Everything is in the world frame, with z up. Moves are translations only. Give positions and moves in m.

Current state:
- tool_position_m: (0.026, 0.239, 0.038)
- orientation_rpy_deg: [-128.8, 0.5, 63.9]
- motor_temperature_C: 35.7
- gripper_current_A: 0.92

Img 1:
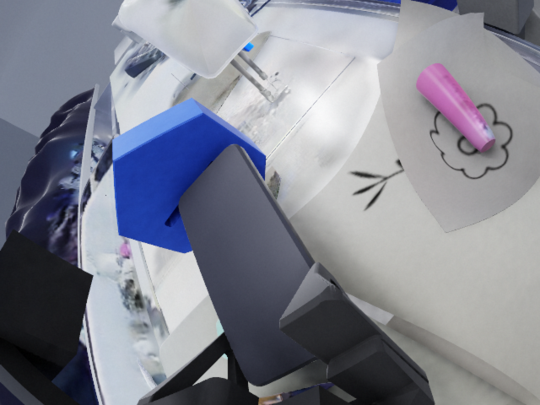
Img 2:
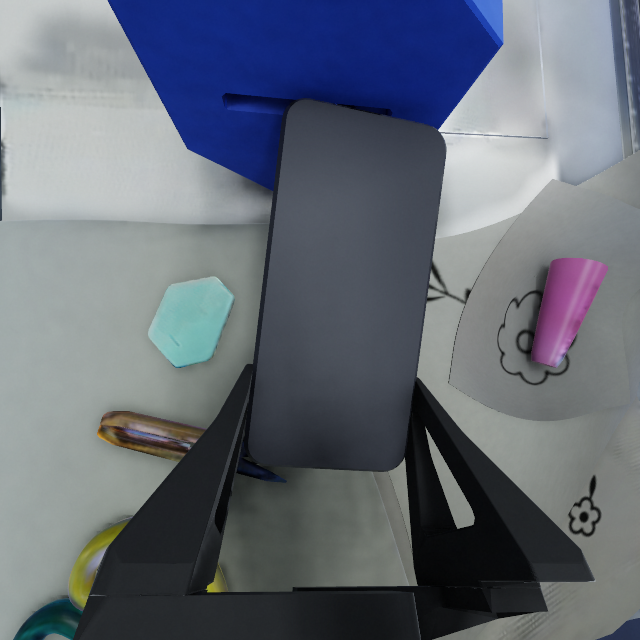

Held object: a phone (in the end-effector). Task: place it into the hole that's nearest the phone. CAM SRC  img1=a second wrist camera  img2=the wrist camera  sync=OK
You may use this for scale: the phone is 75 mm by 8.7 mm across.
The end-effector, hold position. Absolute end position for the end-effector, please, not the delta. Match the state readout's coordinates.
(0.026, 0.239, 0.038)
